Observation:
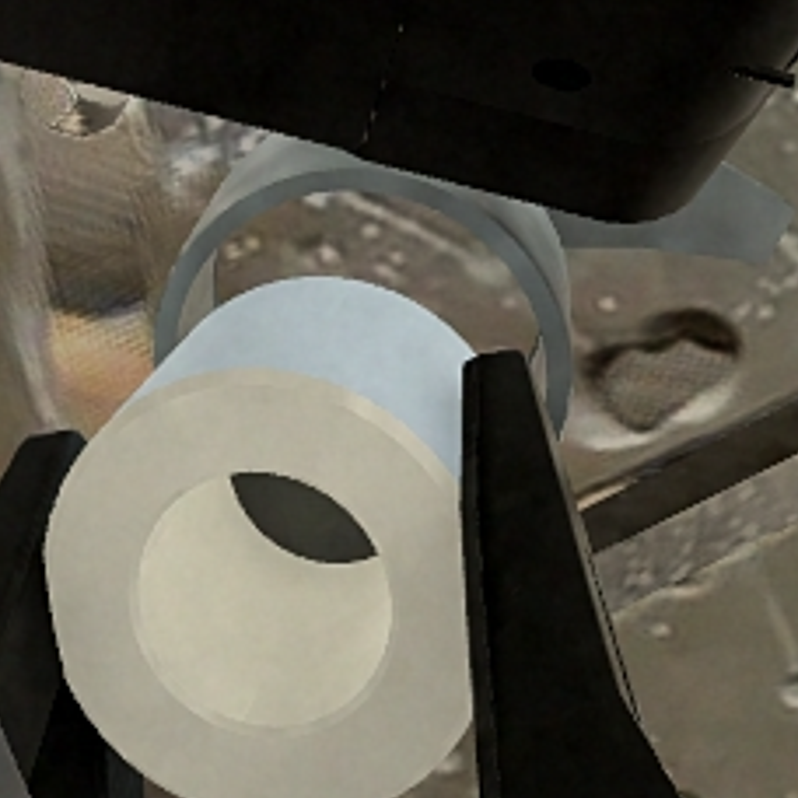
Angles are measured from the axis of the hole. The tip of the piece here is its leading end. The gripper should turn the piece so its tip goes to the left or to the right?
So the tip goes to the left.
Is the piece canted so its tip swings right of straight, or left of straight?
Right
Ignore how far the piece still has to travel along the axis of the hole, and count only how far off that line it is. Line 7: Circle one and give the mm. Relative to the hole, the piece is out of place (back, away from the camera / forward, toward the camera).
Back, away from the camera, 7 mm
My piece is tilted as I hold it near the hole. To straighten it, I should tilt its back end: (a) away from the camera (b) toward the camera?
a
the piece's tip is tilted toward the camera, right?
no
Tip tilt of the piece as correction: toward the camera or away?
As correction, the tip should be tilted 6° toward the camera.
